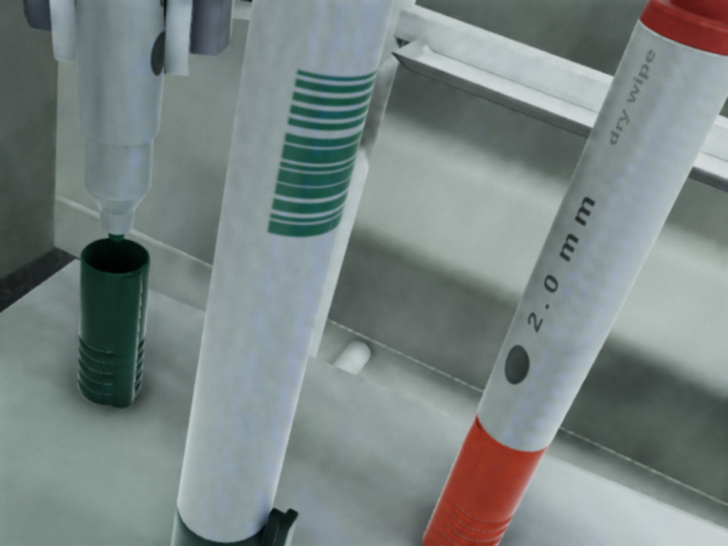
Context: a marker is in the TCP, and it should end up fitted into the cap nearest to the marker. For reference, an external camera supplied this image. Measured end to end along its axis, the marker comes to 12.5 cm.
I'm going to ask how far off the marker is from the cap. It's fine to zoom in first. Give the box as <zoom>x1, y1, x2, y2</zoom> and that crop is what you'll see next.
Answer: <zoom>40, 130, 220, 310</zoom>
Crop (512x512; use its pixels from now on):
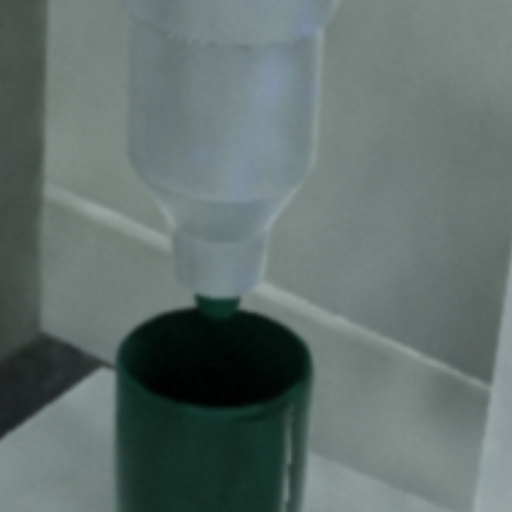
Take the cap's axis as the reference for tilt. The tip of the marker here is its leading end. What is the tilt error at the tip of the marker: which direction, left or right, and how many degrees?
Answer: Right, 2°
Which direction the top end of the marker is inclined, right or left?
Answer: It is inclined to the left.
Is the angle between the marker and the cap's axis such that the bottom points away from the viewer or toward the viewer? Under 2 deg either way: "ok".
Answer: Away
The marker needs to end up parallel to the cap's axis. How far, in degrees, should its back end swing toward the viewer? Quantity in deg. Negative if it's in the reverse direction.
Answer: -3
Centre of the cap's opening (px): (217, 358)
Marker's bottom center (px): (217, 313)
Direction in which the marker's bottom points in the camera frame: [-0.22, 0.77, 0.60]
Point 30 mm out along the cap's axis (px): (241, 39)
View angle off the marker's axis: 53 deg
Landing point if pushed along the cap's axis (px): (213, 361)
